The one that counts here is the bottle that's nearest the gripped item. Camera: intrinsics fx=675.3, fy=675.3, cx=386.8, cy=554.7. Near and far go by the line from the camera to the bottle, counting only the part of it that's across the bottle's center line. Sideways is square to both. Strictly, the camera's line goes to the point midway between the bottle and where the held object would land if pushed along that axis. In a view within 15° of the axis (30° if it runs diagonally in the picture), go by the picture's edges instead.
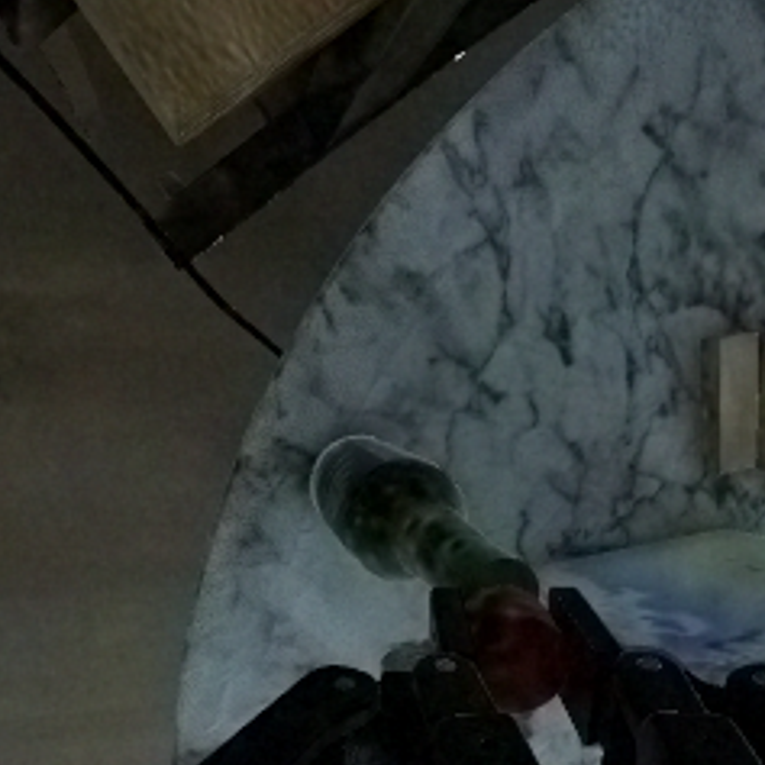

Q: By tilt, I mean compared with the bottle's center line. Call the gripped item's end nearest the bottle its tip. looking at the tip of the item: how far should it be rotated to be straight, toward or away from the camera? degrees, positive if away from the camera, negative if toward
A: -8°
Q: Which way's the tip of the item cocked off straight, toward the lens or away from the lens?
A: Away
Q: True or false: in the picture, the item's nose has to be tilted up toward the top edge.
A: False
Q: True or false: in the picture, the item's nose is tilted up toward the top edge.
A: True
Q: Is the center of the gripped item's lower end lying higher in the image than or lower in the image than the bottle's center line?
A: lower
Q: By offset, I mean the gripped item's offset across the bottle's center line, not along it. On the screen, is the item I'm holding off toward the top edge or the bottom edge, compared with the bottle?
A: bottom
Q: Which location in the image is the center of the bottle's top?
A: x=502, y=597
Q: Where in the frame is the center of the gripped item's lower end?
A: x=501, y=631
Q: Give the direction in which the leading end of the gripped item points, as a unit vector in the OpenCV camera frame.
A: [-0.02, -0.34, 0.94]
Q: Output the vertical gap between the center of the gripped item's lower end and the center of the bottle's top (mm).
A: 11 mm
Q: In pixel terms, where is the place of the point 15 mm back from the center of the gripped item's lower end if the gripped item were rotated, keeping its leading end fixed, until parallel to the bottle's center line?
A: x=528, y=656
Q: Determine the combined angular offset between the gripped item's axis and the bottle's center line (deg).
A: 14°
